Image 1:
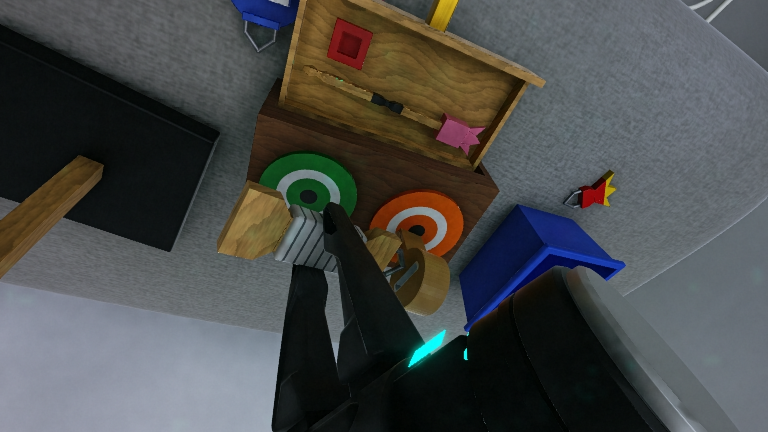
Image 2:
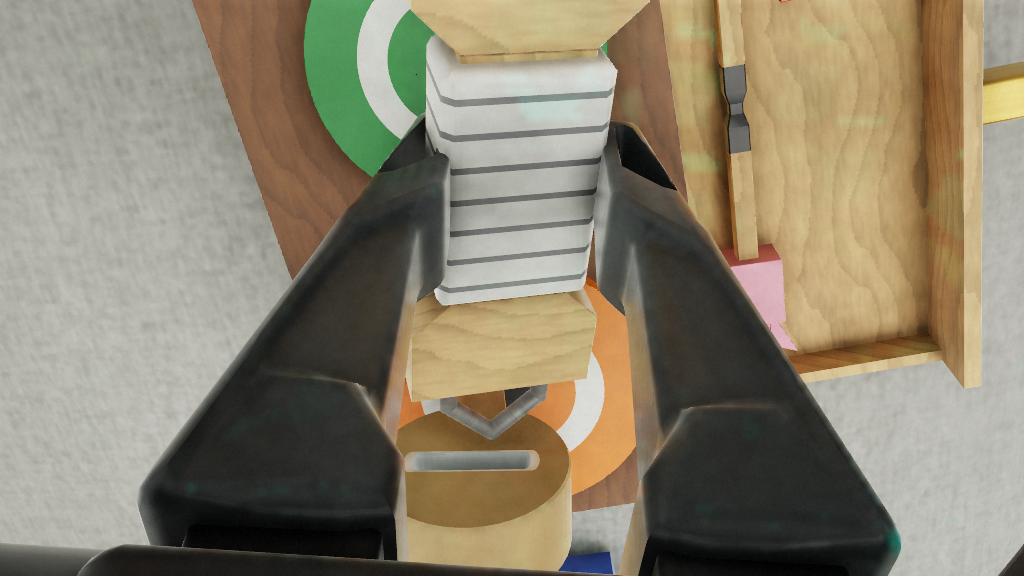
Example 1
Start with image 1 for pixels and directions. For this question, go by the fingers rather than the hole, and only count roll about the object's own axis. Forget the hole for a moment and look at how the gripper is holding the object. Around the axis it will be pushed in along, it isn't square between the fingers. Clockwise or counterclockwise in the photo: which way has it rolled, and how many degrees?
counterclockwise, 16 degrees
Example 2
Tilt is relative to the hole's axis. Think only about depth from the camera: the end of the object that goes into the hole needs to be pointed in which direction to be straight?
Toward the camera
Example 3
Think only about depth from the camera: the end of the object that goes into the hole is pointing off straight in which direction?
Away from the camera
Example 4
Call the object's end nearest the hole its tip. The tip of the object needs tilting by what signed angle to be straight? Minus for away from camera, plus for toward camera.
+13°
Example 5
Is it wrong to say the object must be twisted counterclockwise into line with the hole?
Yes
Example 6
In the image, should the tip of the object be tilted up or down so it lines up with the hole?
down
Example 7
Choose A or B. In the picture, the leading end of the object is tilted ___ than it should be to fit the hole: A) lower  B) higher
B
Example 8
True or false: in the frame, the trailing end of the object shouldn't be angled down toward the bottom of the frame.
True
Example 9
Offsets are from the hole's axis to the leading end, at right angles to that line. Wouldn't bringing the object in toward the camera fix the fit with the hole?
Yes
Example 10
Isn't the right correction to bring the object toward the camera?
Yes
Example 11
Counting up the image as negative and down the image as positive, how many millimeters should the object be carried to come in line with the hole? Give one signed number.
+5.2 mm
